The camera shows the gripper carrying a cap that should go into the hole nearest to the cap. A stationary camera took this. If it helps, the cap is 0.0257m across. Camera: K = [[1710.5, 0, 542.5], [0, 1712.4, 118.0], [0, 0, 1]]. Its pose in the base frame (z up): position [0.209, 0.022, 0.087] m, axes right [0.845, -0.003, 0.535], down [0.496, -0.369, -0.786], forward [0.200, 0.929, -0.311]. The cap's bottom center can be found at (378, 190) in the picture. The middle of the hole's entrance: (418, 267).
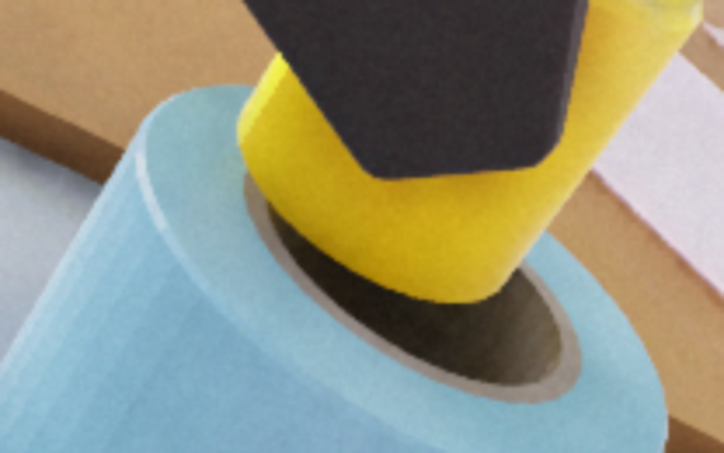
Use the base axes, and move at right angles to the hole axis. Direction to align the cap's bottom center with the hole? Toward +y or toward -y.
-y

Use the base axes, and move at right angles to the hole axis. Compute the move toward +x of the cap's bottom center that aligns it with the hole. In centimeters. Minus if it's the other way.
0.56

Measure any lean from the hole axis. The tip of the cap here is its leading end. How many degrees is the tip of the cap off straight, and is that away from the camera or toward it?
5°, away from the camera

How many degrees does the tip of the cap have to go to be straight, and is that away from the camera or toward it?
5°, toward the camera

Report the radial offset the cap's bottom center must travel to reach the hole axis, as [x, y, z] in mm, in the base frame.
[5.6, -3.7, 0.0]

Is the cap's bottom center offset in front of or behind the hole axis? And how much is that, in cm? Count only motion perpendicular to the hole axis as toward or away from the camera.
Behind, 0.26 cm

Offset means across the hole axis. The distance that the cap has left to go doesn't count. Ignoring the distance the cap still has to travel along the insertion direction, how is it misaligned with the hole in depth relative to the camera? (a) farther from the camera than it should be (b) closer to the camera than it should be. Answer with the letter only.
a

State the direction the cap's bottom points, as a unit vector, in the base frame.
[-0.01, 0.09, -1.00]

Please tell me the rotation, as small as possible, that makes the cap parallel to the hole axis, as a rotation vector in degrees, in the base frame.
[-5, 0, 0]

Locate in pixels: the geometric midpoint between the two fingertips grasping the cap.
(506, 124)

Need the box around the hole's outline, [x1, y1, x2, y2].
[266, 159, 561, 385]

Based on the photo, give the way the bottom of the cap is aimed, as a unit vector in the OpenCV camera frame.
[-0.54, 0.74, 0.39]

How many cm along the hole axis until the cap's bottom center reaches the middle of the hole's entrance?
0.26 cm

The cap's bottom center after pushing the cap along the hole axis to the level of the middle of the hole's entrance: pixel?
(362, 214)
